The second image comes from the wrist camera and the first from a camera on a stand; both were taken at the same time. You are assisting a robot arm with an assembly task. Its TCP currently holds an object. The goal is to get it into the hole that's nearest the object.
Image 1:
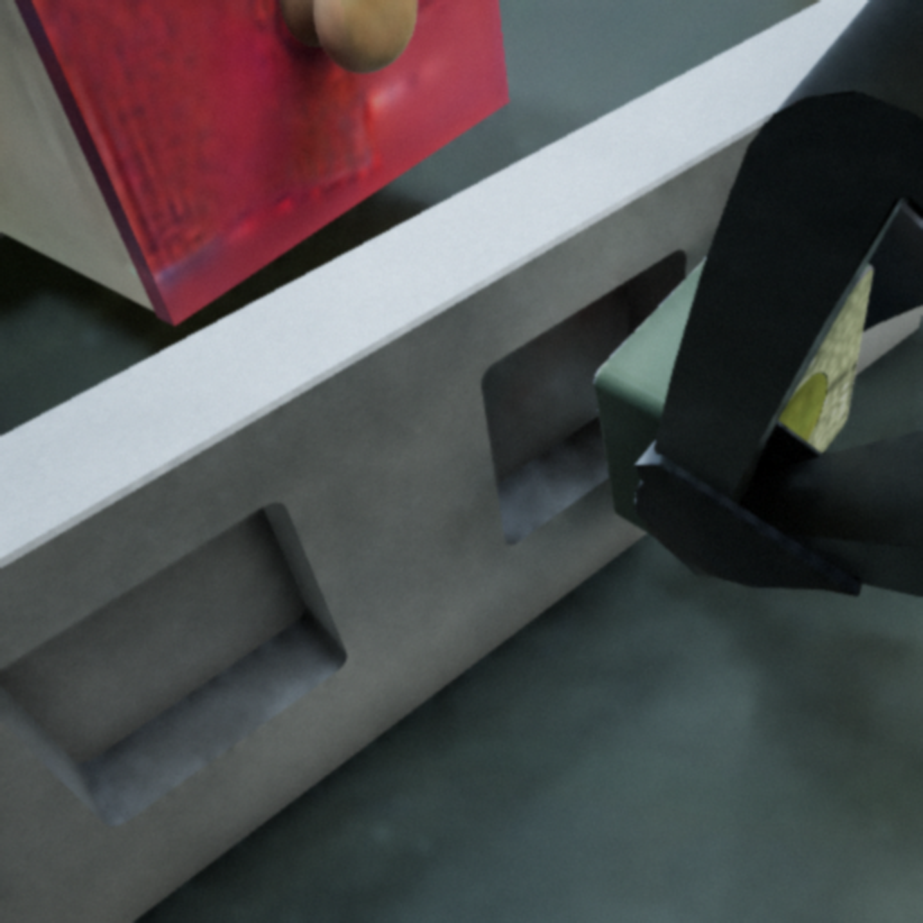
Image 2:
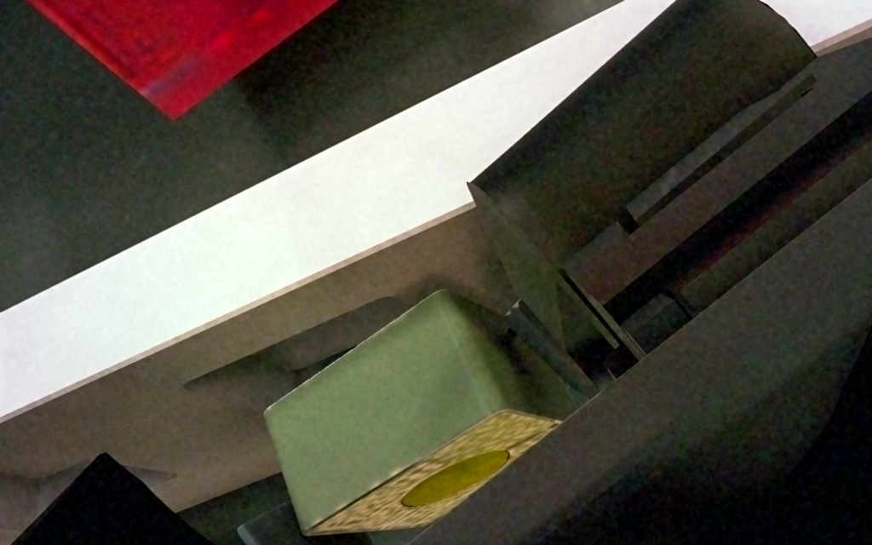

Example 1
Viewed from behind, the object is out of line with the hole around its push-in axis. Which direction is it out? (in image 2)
Counterclockwise
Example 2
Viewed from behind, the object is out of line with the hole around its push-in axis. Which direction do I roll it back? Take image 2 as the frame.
Clockwise
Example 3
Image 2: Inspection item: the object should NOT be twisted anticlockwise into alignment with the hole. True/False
True
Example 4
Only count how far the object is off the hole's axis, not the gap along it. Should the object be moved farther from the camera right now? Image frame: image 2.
Yes
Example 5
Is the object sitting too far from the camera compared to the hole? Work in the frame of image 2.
No
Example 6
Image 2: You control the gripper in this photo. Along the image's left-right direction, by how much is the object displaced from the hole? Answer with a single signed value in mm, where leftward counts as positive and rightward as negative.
-11.8 mm
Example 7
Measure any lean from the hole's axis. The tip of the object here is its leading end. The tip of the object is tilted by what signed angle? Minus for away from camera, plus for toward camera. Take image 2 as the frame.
-2°
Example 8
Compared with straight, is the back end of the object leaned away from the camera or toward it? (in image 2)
Toward the camera
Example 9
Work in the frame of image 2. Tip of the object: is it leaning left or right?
Left.
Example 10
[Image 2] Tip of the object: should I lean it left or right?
Right.
